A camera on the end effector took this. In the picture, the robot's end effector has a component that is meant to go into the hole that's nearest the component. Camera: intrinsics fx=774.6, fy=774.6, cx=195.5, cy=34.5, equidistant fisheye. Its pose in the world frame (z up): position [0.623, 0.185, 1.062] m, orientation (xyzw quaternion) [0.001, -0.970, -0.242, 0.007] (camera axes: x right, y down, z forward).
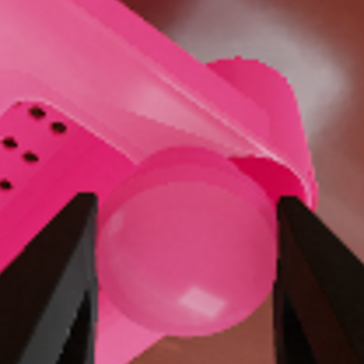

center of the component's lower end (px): (185, 204)
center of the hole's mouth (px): (243, 206)
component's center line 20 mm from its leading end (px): (186, 264)
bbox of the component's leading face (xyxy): [121, 145, 250, 259]
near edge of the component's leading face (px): (181, 145)
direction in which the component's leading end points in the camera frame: [-0.02, -0.24, 0.97]
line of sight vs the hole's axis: 41°
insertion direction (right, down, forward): [-0.01, -0.47, 0.88]
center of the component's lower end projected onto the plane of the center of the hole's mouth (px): (185, 178)
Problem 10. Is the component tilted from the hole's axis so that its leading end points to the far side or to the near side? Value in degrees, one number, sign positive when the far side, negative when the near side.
14
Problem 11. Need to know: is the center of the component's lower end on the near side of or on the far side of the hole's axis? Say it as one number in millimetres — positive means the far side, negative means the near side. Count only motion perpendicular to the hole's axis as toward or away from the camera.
-7.3
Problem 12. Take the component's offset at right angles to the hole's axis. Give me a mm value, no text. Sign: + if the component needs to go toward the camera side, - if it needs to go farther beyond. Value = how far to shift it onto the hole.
-7.3
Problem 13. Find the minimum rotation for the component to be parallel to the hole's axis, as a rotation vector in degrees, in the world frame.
[-14, 0, 0]
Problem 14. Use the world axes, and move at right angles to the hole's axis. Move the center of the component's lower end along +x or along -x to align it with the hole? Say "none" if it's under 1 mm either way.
-x
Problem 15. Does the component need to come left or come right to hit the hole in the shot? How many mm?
Right, 10.2 mm
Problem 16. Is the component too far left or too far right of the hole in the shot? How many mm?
Left, 10.2 mm
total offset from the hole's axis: 12.5 mm
